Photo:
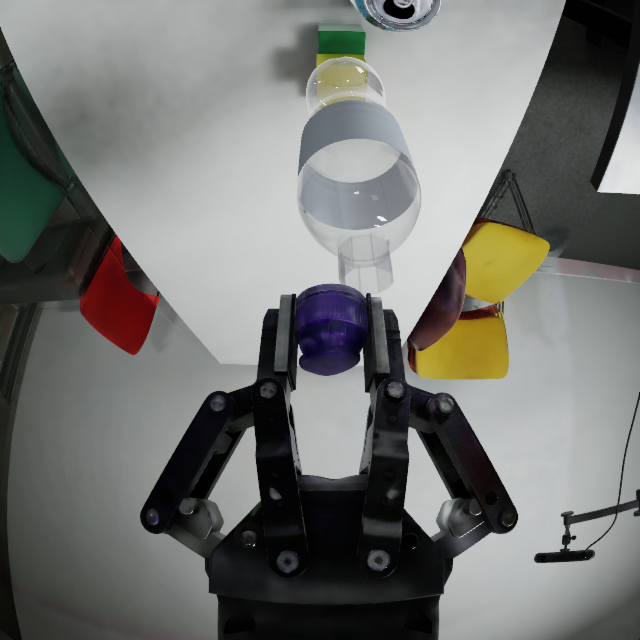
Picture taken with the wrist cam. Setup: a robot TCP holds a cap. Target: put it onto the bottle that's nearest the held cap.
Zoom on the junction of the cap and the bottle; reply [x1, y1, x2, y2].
[210, 160, 440, 390]
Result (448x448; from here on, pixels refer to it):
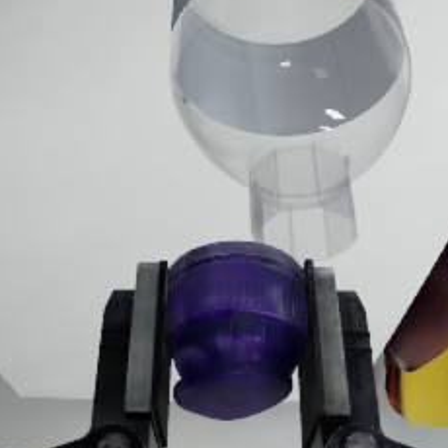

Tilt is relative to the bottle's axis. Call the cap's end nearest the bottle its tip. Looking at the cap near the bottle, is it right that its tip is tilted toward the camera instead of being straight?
No

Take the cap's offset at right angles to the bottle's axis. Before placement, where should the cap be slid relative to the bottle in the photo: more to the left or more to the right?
It should be slid more to the right.

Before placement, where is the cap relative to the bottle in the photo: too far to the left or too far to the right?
It's too far to the left.

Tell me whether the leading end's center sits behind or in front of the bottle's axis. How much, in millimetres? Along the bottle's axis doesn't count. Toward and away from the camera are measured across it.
in front, 3 mm

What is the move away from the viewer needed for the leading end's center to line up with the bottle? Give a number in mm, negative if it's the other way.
3
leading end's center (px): [235, 284]
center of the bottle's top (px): [305, 236]
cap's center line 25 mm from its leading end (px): [235, 384]
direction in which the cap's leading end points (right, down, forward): [0.01, -0.85, 0.53]
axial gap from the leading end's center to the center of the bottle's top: 14 mm
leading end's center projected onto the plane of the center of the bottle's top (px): [234, 232]
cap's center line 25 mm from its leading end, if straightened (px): [236, 388]
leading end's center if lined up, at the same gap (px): [309, 287]
